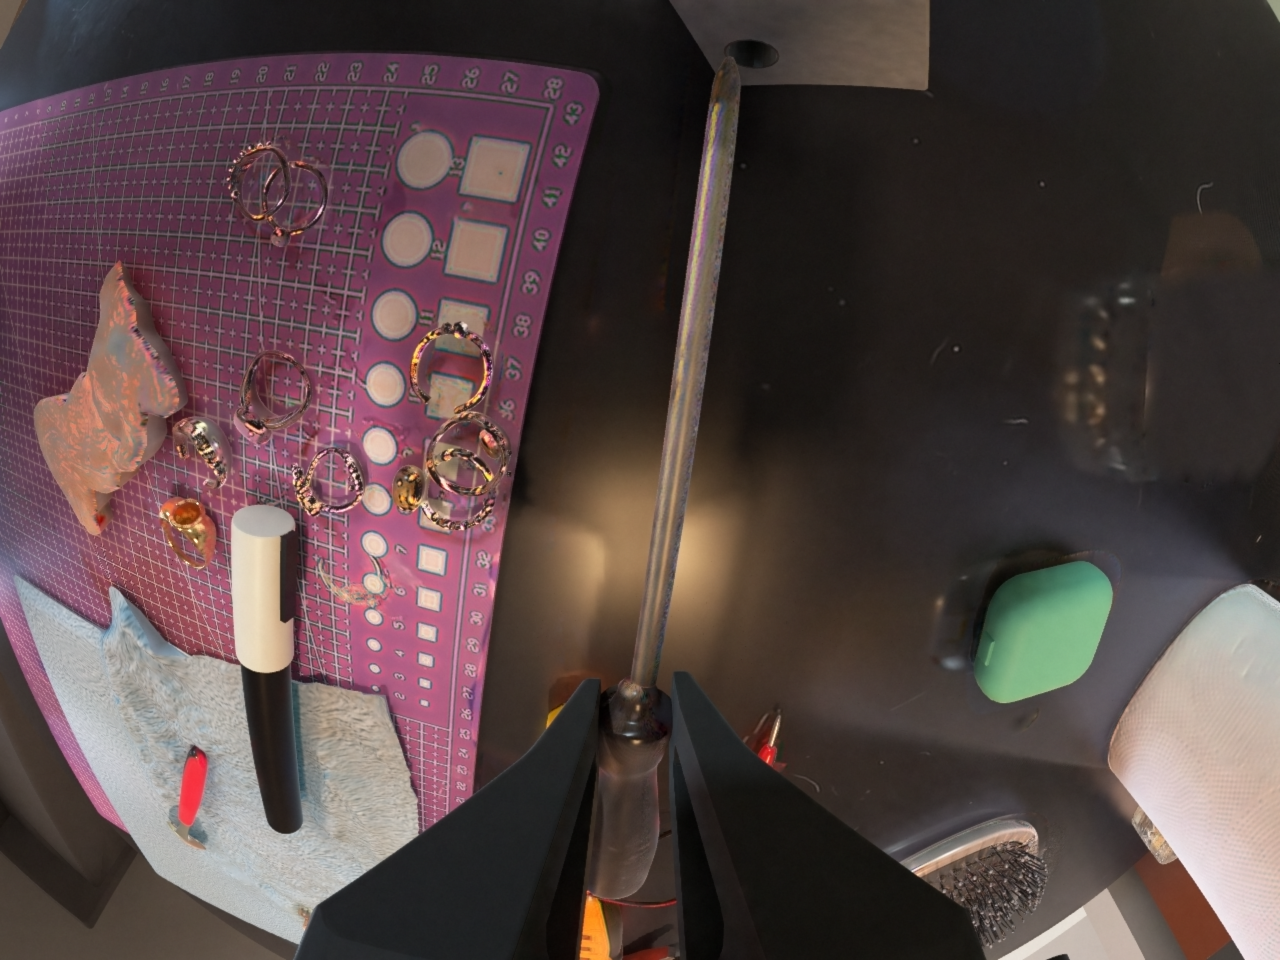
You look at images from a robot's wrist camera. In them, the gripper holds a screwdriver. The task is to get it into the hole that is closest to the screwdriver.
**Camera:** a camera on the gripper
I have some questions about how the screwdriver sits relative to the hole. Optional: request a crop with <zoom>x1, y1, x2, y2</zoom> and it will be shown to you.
<zoom>560, 0, 930, 370</zoom>
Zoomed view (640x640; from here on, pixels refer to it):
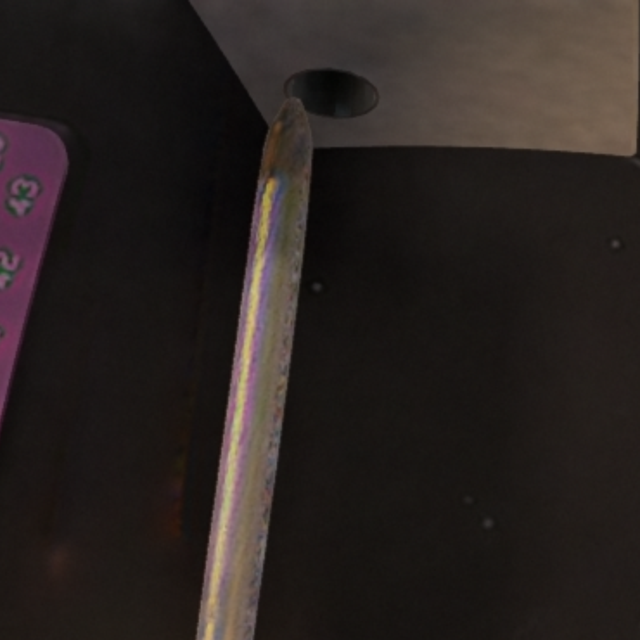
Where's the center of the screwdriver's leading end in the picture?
(294, 98)
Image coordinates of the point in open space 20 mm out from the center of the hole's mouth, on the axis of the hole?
(313, 290)
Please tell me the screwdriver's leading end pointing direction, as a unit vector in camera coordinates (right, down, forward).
[0.13, -0.92, -0.38]
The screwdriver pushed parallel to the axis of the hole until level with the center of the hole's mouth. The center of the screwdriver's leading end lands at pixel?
(298, 53)
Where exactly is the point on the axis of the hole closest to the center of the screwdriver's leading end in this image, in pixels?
(327, 137)
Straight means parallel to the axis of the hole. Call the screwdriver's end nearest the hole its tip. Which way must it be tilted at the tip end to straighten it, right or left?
left
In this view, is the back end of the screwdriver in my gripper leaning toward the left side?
Yes
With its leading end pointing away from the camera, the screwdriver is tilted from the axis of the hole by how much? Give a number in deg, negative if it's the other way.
-13.2
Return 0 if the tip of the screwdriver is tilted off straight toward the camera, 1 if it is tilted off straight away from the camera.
0
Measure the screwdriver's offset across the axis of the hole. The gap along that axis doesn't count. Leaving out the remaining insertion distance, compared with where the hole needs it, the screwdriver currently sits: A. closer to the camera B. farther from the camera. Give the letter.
A
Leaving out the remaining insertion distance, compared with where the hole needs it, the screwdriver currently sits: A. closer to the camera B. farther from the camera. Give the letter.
A
